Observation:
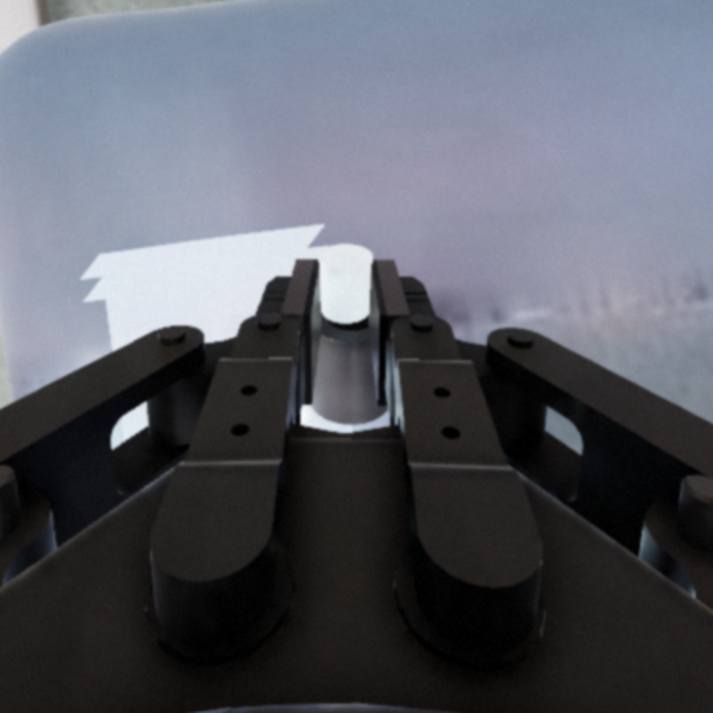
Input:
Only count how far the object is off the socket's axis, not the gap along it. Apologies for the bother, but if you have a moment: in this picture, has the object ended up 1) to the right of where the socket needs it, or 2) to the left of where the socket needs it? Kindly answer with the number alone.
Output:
2
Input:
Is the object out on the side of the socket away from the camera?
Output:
No
